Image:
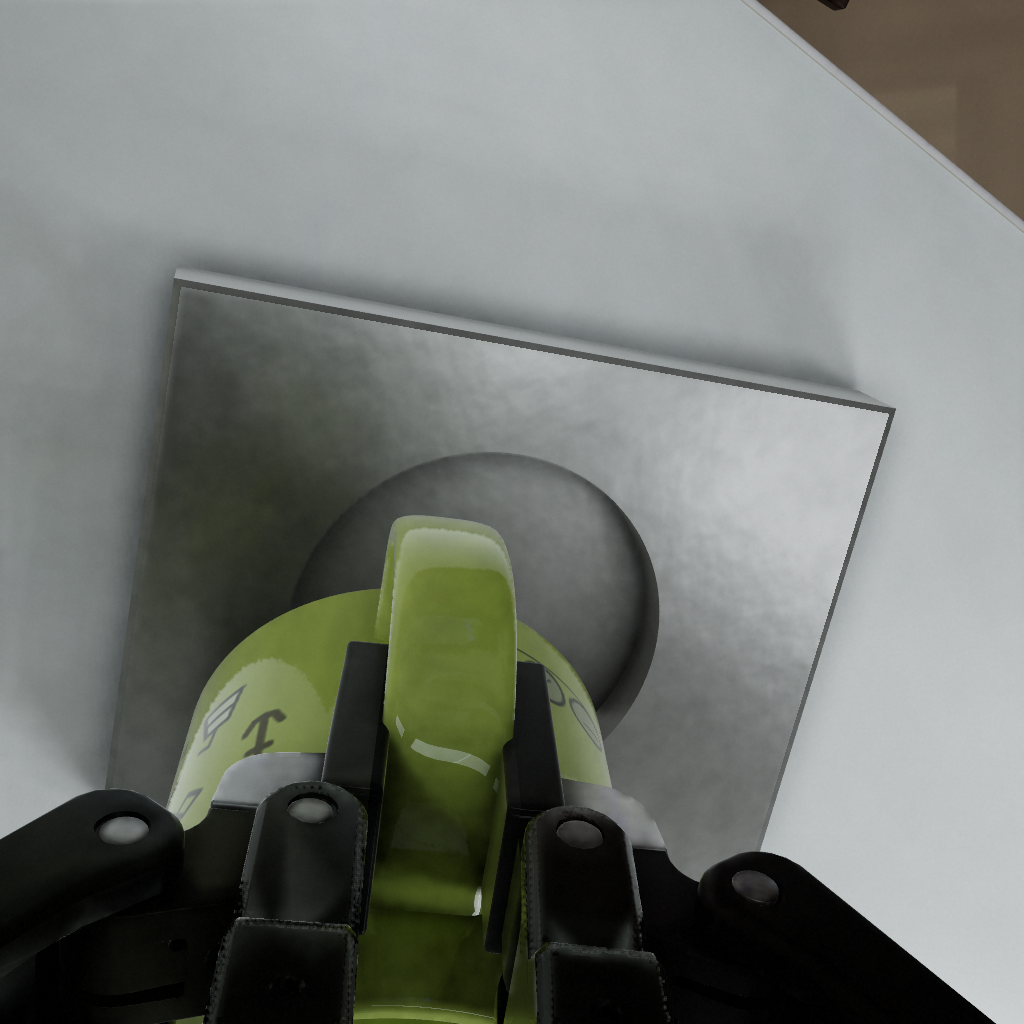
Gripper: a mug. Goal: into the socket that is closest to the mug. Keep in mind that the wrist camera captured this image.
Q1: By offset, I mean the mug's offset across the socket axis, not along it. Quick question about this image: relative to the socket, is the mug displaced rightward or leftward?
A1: It's displaced leftward.
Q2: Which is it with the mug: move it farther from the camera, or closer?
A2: Move it closer to the camera, 6 mm.
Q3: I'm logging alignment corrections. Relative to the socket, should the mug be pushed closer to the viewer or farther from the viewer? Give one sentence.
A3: It should be pushed closer to the viewer.
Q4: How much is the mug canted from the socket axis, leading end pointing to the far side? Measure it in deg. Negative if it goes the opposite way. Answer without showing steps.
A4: -7
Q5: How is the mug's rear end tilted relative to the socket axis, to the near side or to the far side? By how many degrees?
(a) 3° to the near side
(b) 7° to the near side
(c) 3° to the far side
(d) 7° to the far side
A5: d
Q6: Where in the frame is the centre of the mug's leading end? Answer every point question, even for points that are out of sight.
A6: [397, 759]
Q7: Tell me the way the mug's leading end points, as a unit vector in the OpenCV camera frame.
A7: [-0.05, -0.48, 0.88]
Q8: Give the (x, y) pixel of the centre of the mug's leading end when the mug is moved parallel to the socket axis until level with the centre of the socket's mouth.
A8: [381, 696]
